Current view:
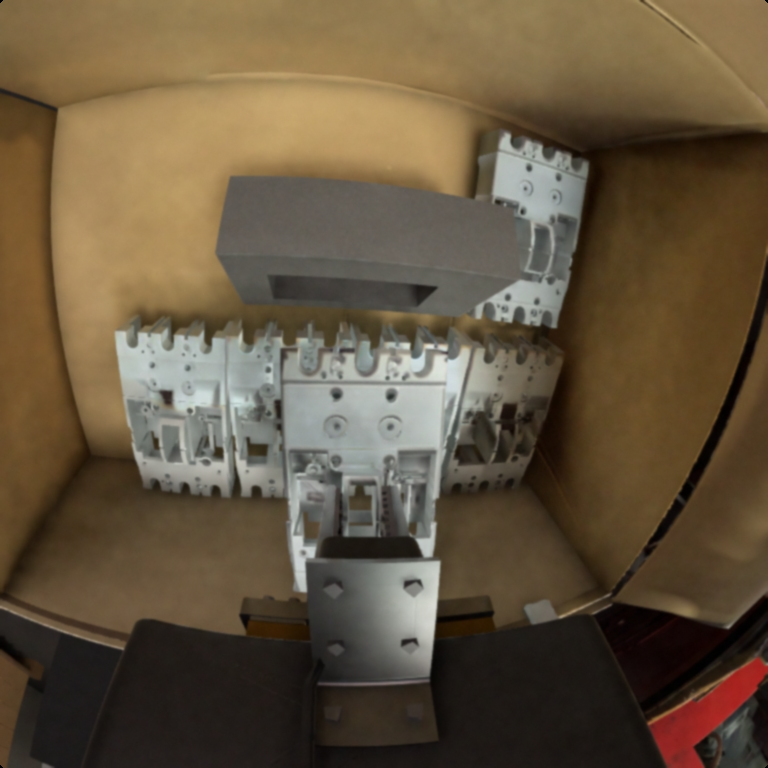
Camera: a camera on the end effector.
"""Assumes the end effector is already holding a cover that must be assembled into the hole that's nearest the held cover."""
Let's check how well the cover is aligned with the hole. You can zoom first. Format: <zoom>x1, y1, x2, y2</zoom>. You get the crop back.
<zoom>180, 220, 570, 610</zoom>
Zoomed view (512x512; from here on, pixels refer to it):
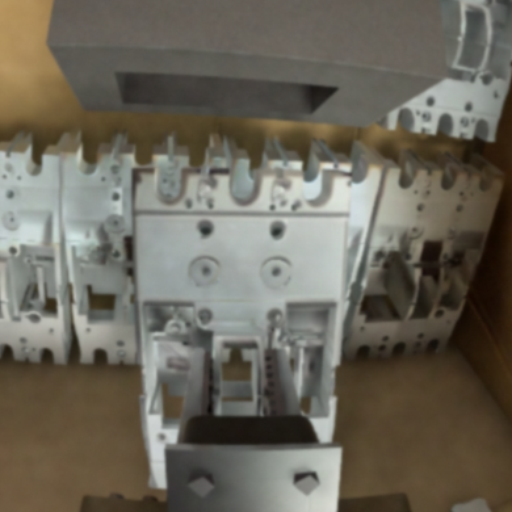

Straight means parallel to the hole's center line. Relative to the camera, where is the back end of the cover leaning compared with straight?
Away from the camera

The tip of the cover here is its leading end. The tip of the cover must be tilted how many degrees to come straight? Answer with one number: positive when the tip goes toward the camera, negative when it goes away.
-12°

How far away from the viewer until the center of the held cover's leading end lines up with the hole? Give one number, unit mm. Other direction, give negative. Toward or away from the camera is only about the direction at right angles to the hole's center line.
-2.5

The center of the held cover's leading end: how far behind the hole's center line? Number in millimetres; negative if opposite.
+2.5

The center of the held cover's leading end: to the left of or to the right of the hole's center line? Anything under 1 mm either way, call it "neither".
Right

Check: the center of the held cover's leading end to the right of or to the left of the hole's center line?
Right

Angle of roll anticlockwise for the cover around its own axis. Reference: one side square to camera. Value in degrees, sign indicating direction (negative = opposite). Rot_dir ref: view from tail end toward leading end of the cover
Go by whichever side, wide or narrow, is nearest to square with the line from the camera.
-1

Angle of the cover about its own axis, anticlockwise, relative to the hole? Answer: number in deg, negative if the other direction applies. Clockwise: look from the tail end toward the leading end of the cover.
+7

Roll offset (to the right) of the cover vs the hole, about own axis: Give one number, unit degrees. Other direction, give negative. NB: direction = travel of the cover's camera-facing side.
-7

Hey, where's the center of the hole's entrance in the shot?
[223, 94]

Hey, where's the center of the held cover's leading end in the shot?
[241, 167]

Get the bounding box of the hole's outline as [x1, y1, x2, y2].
[114, 71, 340, 114]

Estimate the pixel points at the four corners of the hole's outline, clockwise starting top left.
[114, 71], [340, 87], [311, 114], [122, 103]

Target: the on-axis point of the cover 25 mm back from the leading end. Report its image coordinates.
[239, 235]

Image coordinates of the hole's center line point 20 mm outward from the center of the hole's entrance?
[221, 146]

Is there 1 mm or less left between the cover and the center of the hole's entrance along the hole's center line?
No

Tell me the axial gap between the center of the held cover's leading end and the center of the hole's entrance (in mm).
27.5

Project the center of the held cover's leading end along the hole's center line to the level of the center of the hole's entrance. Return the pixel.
[243, 96]

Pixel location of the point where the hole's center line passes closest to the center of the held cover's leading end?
[221, 166]
